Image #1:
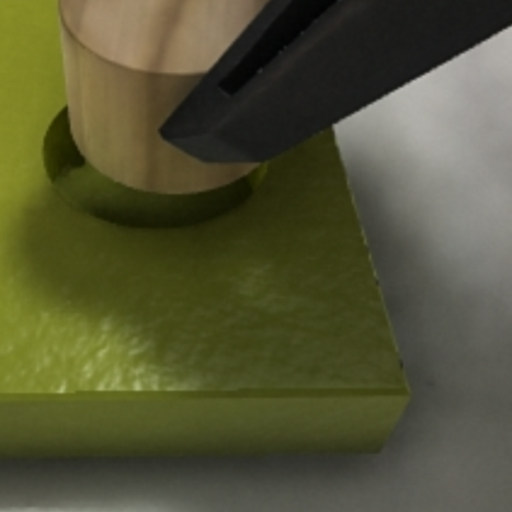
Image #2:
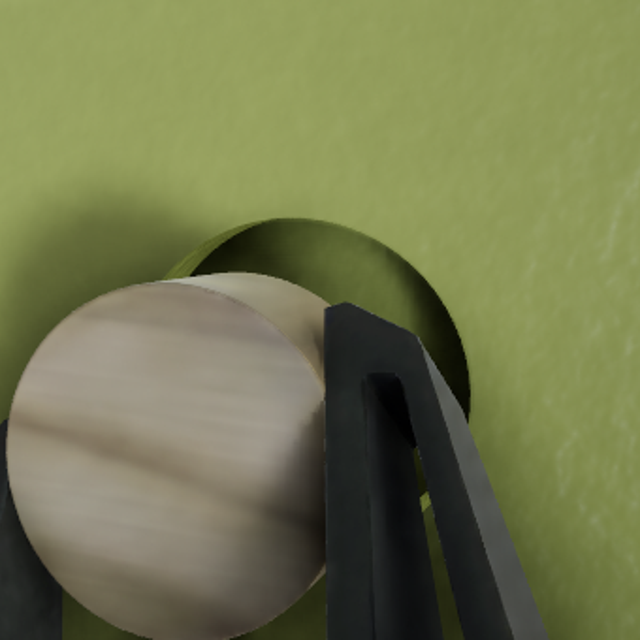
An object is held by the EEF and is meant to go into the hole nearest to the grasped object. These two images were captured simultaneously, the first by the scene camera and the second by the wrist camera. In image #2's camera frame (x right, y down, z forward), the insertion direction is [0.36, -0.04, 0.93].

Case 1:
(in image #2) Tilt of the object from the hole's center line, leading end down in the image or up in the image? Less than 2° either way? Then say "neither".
neither
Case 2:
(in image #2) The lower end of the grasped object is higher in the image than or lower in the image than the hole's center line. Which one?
lower
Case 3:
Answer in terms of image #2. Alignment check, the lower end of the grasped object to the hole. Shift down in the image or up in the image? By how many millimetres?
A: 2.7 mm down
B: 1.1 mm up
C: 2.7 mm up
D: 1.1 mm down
C
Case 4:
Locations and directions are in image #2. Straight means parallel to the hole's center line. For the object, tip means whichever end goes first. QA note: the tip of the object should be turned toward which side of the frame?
Left
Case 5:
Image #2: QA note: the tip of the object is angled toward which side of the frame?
Right
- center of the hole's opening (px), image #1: (154, 146)
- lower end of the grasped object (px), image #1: (174, 115)
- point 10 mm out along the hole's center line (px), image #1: (156, 96)
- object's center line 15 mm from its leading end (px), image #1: (178, 32)
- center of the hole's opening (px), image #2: (291, 388)
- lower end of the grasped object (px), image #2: (240, 427)
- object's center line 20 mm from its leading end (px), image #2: (171, 460)
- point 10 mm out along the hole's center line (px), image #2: (272, 403)
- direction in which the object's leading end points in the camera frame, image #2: [0.43, -0.02, 0.90]
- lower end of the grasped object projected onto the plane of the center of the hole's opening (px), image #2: (259, 412)
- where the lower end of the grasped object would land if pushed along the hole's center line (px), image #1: (170, 161)
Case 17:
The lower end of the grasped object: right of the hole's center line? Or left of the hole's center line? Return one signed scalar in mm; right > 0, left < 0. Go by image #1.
+2.8
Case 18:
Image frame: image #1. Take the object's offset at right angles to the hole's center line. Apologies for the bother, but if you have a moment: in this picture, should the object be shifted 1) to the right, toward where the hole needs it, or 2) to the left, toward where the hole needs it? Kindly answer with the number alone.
2
